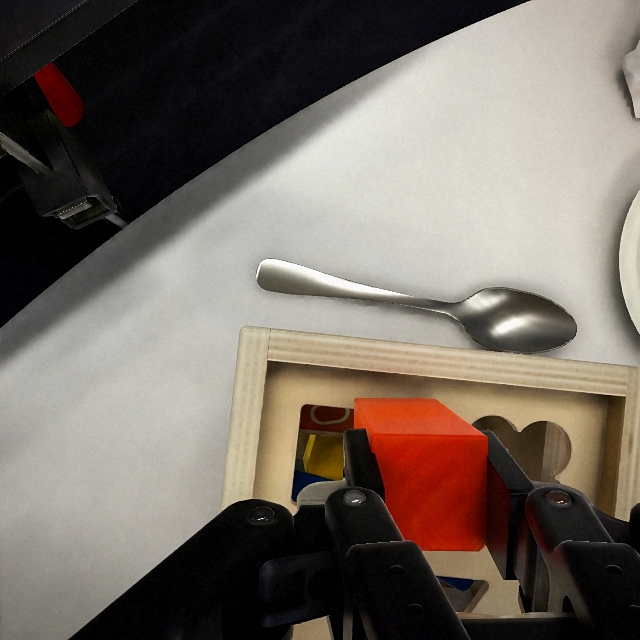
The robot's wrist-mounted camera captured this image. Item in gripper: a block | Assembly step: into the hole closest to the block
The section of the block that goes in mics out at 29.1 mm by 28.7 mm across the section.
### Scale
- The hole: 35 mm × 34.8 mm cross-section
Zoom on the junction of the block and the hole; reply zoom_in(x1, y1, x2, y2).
zoom_in(220, 280, 540, 600)
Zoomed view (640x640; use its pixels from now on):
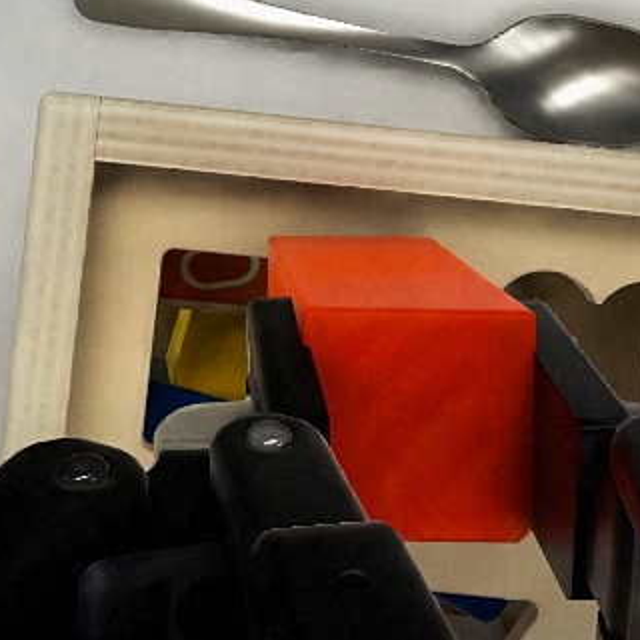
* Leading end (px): [350, 318]
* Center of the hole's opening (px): [251, 358]
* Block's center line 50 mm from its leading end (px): [402, 402]
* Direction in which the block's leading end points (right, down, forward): [-0.01, -0.02, 1.00]
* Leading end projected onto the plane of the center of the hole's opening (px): [348, 317]

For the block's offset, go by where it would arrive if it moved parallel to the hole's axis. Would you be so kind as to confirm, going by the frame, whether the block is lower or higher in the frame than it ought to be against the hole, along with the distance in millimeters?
Higher, 6.8 mm

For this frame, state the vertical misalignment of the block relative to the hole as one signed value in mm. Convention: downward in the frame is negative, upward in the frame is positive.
+6.8 mm

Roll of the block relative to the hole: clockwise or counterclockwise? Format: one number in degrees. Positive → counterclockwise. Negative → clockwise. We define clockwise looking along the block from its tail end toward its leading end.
6

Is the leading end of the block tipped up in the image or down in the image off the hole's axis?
Up

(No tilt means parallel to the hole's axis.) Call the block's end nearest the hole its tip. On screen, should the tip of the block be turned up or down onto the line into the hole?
down

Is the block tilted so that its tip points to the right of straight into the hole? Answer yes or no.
yes

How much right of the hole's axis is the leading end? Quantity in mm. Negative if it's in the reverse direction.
16.9

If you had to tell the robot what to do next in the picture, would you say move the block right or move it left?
I'd say move it left.
